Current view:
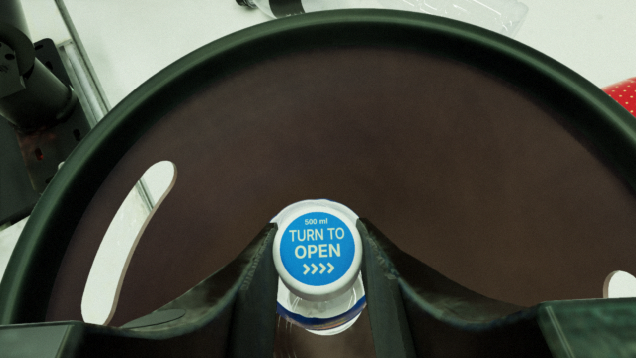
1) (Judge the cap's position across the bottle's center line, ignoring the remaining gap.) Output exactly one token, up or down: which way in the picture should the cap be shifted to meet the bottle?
up
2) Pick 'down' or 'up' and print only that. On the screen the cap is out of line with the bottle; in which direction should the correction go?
up
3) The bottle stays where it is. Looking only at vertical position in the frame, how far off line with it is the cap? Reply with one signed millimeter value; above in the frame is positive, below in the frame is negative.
-10.8 mm
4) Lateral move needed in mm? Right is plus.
-3.6 mm
